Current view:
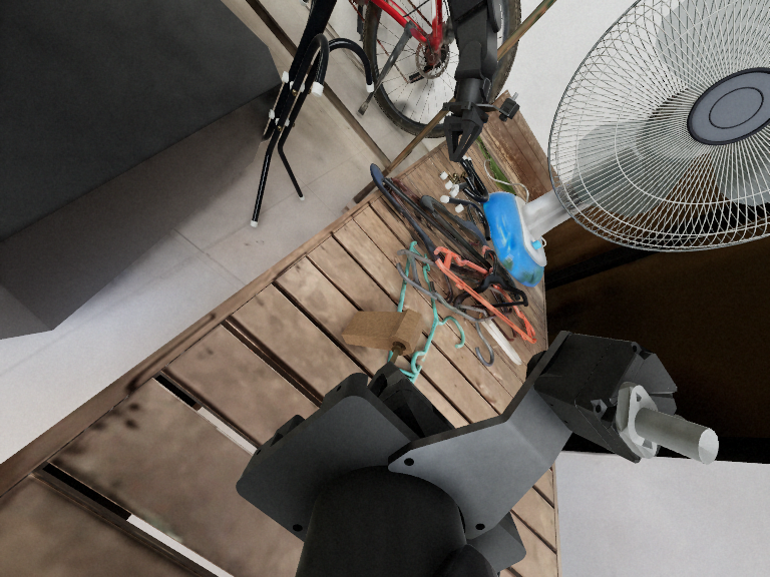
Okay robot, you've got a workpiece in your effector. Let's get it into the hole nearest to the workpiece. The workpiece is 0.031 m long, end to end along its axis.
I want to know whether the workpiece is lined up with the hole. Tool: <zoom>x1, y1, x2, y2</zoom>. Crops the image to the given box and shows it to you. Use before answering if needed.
<zoom>340, 290, 450, 400</zoom>
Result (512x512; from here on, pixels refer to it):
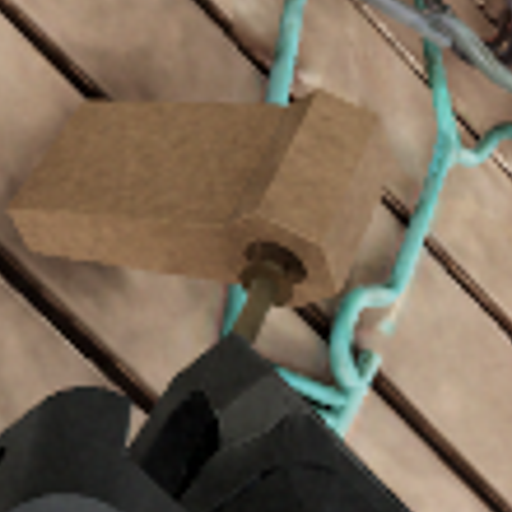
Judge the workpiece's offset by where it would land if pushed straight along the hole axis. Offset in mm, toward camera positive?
3 mm
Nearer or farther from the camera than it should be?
nearer
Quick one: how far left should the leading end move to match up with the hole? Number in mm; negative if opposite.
0
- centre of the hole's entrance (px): [275, 263]
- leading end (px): [271, 274]
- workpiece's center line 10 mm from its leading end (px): [252, 315]
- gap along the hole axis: 5 mm
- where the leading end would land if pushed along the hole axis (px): [280, 255]
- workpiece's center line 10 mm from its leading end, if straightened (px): [250, 318]
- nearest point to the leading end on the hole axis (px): [266, 282]
